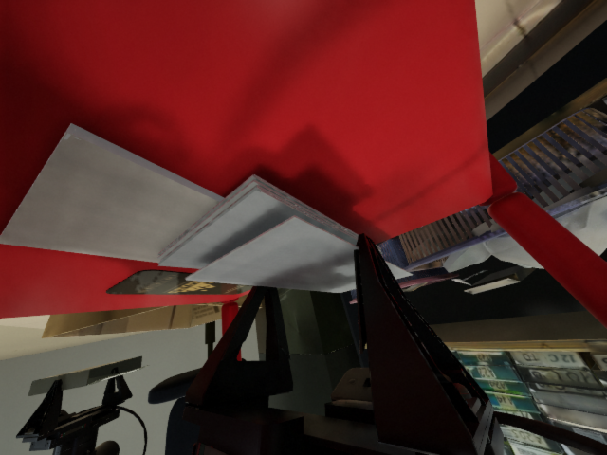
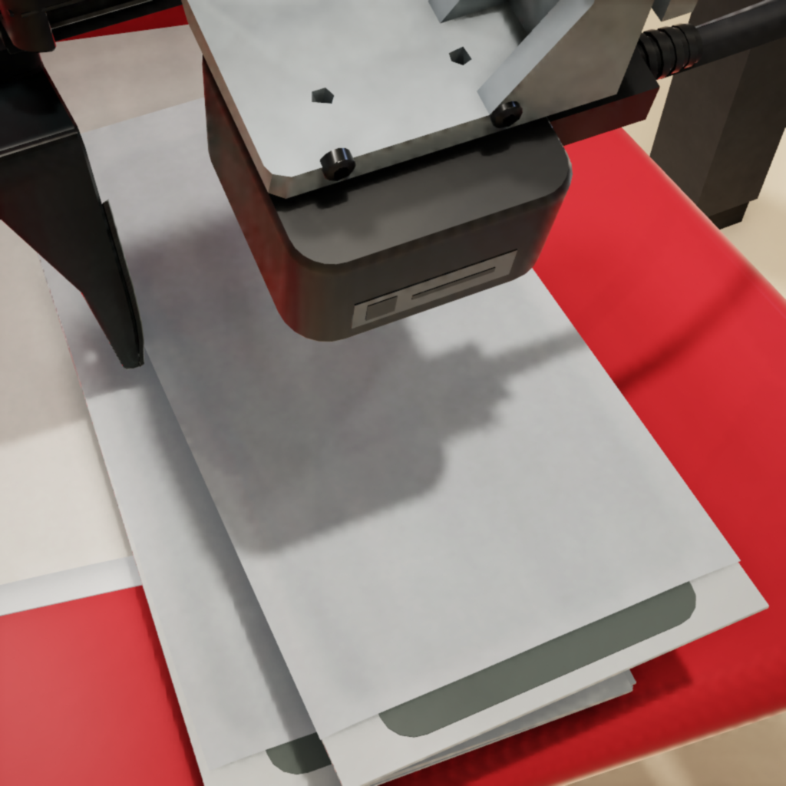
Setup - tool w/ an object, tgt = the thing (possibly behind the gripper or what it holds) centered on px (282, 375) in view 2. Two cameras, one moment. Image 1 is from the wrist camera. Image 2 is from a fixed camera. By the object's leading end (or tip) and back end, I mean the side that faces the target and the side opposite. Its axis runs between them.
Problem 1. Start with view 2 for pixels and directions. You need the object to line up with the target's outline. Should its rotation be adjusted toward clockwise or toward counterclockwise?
It should be adjusted toward clockwise.
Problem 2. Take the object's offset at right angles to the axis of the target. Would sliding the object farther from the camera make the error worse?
No
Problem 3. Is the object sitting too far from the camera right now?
No
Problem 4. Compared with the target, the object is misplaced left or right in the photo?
Right
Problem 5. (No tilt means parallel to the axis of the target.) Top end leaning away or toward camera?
away
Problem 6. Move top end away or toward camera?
toward
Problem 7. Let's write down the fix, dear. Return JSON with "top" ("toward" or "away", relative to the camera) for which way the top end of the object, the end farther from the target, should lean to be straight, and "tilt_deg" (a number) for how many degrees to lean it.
{"top": "toward", "tilt_deg": 3}
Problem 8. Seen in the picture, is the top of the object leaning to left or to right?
left
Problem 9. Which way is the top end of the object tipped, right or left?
It's tipped left.
